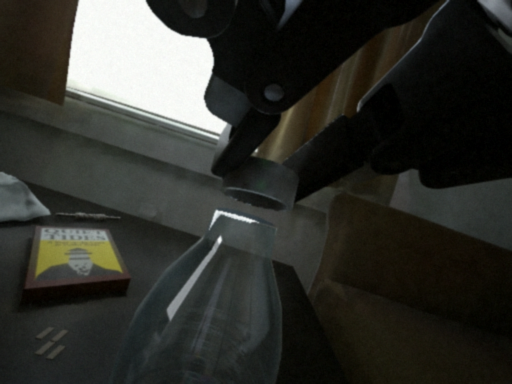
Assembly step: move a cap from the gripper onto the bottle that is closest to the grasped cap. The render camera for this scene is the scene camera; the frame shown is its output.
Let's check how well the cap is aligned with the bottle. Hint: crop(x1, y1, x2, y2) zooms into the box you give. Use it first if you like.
crop(180, 140, 330, 290)
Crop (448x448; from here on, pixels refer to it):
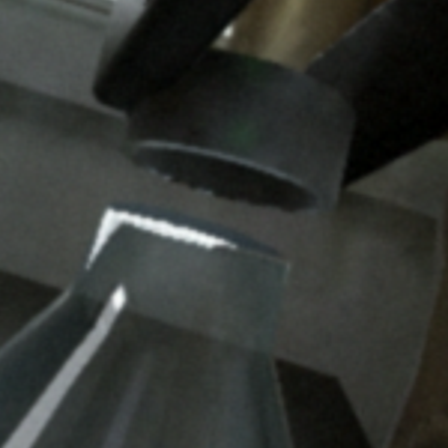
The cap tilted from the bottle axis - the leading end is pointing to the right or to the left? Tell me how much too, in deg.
2° right
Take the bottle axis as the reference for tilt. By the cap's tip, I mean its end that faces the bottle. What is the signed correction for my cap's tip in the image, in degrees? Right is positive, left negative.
-2°
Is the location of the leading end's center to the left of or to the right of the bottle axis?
right
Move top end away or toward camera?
toward
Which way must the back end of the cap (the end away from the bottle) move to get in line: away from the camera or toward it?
Toward it
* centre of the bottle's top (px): (199, 232)
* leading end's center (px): (226, 180)
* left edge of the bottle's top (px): (108, 203)
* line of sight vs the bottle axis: 80°
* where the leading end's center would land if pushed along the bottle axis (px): (208, 234)
